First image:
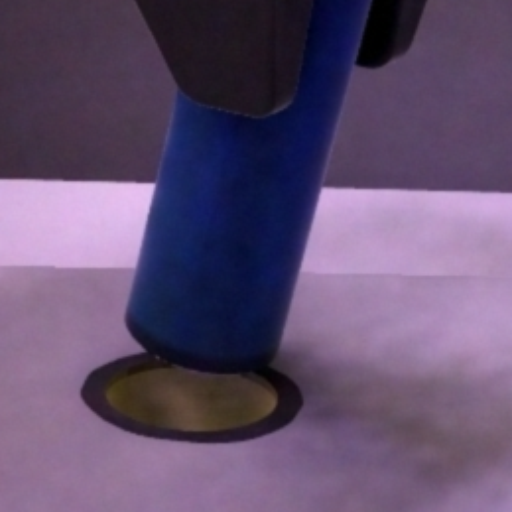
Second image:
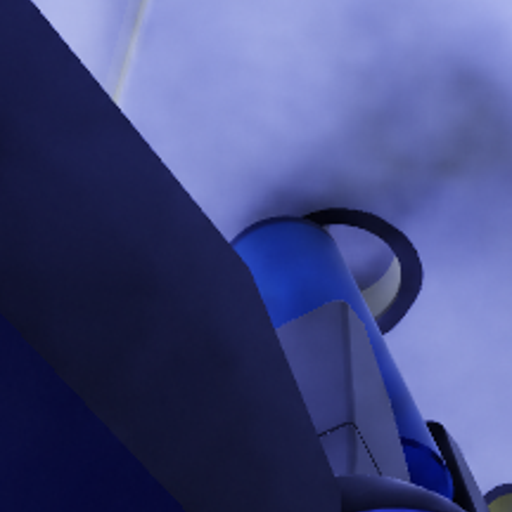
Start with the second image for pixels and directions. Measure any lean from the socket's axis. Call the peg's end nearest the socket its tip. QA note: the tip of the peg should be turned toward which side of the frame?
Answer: Right

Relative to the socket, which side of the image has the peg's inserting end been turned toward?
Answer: Left

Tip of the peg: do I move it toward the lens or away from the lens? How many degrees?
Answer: Toward the lens, 6°

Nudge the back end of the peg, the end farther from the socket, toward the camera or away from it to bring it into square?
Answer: Away from it

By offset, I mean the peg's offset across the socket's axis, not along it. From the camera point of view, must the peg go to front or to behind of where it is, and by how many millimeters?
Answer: To behind, 4.0 mm

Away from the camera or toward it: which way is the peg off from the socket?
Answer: toward

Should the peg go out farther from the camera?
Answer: Yes

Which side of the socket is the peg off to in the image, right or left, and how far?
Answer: Left, 7.1 mm
